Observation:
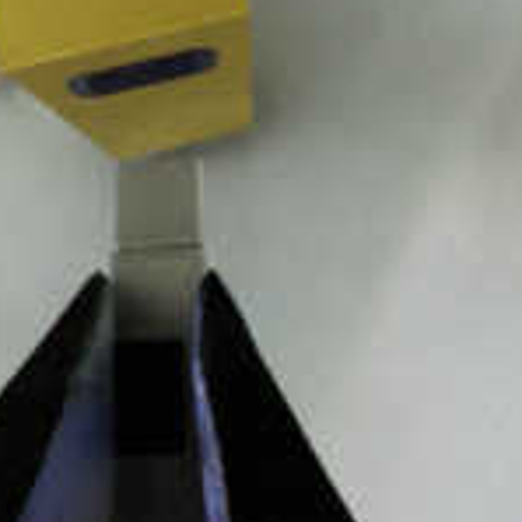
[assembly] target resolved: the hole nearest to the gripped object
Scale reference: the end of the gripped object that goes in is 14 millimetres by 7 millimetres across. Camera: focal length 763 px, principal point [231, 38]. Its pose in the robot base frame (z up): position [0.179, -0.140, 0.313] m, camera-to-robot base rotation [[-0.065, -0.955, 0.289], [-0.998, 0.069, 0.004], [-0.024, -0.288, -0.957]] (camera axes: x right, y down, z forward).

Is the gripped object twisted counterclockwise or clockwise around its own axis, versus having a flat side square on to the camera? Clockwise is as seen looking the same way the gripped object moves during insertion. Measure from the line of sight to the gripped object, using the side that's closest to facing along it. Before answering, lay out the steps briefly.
Across its leading end, its midline runs from [120, 164] to [199, 158]
Square to the camera, that would run from [118, 162] to [200, 160]
So it's rolled about 14° counterclockwise
Final answer: counterclockwise
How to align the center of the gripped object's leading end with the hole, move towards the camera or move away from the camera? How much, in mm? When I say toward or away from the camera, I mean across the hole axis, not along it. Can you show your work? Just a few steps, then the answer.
Leading end at [159, 161], hole at [145, 74]
Gap along the axis ≈ 12.1 mm
Pushed straight in, it lands at [143, 83]
Its miss has a component of 9.0 px away from the camera
Scale that way ≈ 1.75 px/mm
Offset = 9.0 / 1.75 = 5.1 mm
Final answer: 5.1 mm towards
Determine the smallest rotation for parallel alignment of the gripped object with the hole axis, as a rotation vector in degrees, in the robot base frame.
[0, -2, 11]
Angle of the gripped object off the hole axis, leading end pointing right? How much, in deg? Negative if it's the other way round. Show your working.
Leading end at [159, 161]
30 mm back along its center line: [162, 384]
If it were straight, that would be at [204, 377]
The difference has a component of 42.5 px left
At about 7.49 px/mm, that's 42.5 / 7.49 = 5.7 mm
Its back end leans asin(5.7 / 30) = 11° that way, so its leading end points right
Final answer: 11
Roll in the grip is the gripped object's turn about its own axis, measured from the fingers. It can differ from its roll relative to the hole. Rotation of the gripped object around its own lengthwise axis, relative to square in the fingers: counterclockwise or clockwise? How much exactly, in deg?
8° counterclockwise
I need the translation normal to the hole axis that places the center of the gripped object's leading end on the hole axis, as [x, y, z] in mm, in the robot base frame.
[0.2, -0.9, 5.1]
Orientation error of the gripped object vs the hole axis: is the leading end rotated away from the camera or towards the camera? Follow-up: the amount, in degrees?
2° away
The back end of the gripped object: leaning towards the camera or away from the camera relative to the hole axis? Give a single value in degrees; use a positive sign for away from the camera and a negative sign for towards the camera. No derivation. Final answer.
-2
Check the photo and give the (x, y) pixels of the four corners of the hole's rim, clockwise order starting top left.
[68, 79], [208, 46], [213, 69], [87, 99]
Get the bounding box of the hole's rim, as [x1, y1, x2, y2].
[68, 46, 213, 99]
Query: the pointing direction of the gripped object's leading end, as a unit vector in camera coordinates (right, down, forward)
[-0.04, -0.94, 0.33]
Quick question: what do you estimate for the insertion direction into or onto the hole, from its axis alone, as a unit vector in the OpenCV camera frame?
[-0.23, -0.93, 0.29]
